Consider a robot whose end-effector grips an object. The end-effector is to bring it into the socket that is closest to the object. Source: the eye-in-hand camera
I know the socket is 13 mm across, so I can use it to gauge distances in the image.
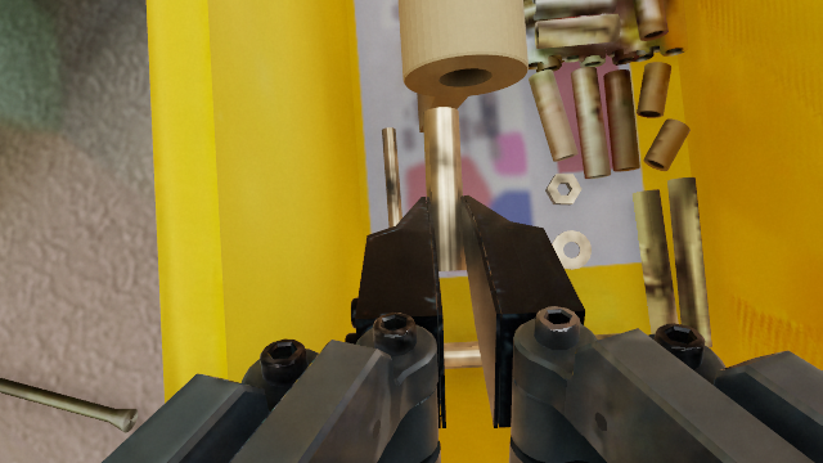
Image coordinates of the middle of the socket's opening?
(465, 78)
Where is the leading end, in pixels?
(440, 112)
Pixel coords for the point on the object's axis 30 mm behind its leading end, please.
(446, 240)
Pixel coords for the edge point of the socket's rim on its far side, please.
(465, 86)
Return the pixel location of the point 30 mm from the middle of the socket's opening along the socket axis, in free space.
(474, 198)
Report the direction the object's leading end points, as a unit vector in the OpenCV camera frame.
[-0.04, -1.00, 0.08]
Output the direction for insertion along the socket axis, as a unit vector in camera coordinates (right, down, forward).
[-0.06, -1.00, 0.07]
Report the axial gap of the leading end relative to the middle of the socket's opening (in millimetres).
10.1 mm
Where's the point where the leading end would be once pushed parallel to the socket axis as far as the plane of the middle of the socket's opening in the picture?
(437, 70)
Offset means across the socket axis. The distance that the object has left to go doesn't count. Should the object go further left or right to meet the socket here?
right
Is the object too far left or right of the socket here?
left
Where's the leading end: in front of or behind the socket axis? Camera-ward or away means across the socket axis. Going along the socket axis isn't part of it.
In front
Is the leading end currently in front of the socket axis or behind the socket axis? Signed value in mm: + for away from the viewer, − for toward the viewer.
-7.4
